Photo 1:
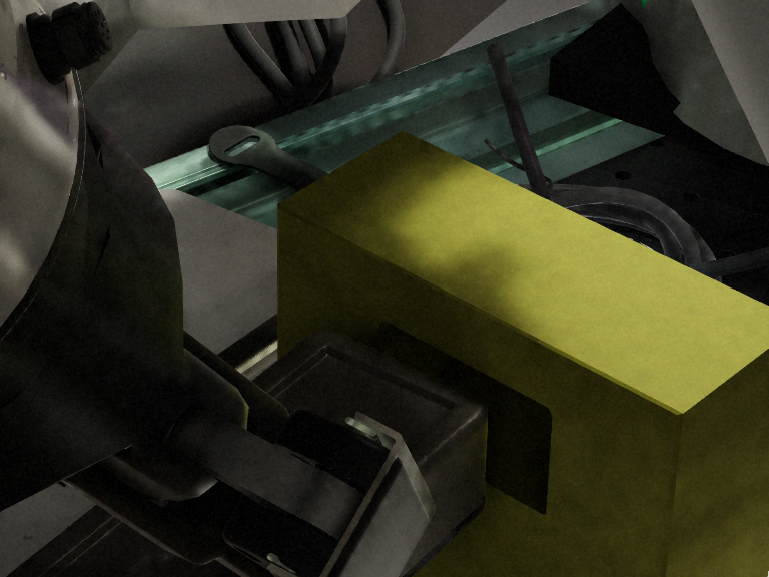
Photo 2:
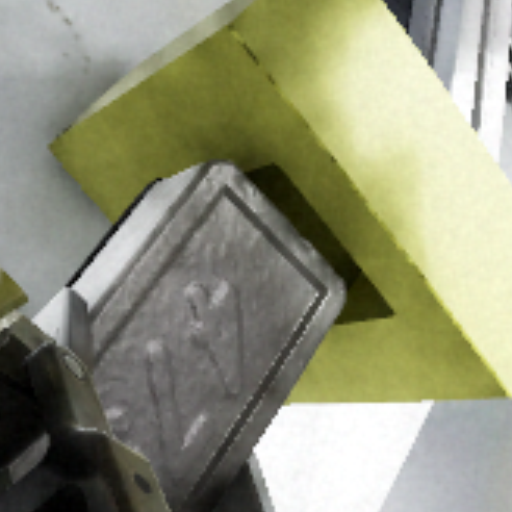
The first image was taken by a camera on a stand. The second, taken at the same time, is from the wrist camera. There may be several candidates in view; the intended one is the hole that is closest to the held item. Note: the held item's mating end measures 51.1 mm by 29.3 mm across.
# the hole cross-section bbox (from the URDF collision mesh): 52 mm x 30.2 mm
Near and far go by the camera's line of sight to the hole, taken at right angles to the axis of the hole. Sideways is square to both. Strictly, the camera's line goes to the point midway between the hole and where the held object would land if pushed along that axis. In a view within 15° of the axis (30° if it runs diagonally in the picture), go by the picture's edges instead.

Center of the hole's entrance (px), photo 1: (460, 415)
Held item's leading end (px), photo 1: (407, 408)
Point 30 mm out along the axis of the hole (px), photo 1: (373, 476)
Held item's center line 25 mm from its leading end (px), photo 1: (342, 464)
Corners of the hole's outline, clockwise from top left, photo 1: (376, 315), (553, 410), (545, 516), (373, 419)
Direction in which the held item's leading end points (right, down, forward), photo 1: [0.59, -0.48, 0.65]
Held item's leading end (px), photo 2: (256, 225)
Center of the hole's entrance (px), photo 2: (300, 250)
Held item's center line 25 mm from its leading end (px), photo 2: (203, 302)
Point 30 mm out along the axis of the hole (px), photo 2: (234, 335)
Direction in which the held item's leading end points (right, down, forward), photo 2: [0.52, -0.69, 0.51]
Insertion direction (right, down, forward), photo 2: [0.56, -0.62, 0.55]
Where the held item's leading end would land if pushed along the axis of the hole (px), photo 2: (265, 215)
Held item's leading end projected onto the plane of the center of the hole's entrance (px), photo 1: (418, 400)
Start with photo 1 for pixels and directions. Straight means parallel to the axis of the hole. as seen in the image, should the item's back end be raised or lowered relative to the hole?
it should be raised.
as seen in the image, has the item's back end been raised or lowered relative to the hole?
it's been lowered.
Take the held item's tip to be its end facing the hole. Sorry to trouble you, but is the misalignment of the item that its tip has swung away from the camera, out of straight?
Yes
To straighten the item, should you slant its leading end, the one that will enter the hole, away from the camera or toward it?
toward
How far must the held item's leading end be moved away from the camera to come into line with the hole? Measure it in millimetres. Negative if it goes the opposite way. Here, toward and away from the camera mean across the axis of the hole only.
-9.6
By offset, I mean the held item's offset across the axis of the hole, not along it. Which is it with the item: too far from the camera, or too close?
Too far from the camera, 9.6 mm.
